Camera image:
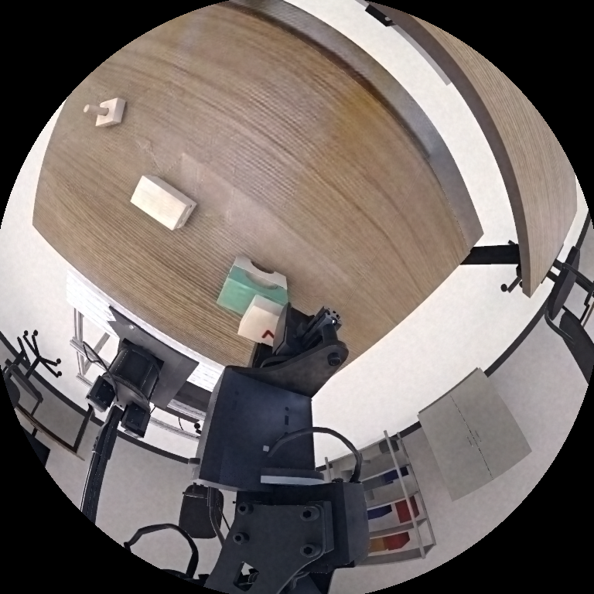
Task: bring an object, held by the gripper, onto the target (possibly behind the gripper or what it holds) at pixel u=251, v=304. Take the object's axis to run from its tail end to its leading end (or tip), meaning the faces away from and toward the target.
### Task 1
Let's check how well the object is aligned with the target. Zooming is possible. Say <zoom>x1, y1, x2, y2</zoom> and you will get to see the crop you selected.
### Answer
<zoom>180, 170, 410, 400</zoom>
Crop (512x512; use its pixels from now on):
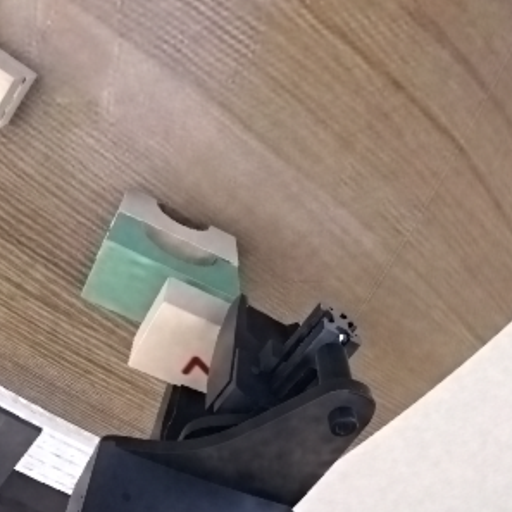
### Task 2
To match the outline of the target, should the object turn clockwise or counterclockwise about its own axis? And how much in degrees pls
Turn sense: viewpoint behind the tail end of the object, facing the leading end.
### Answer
0°
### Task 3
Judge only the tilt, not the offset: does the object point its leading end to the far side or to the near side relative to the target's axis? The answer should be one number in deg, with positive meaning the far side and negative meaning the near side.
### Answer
-1
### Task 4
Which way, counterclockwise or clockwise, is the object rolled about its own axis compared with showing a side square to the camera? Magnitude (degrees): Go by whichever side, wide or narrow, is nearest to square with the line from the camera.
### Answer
Clockwise, 29°
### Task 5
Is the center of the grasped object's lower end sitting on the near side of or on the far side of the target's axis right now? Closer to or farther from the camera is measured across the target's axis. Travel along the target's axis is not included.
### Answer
Near side
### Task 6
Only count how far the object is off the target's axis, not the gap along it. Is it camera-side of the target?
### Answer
Yes.
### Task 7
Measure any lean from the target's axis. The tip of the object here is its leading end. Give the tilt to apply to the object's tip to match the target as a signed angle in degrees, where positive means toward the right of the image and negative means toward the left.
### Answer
-3°
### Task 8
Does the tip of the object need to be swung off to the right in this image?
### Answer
No.
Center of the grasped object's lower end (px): [230, 342]
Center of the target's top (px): [159, 299]
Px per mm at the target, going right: 2.4
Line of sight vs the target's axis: 34°
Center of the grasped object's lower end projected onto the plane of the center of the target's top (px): [226, 286]
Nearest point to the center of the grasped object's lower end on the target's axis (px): [152, 356]
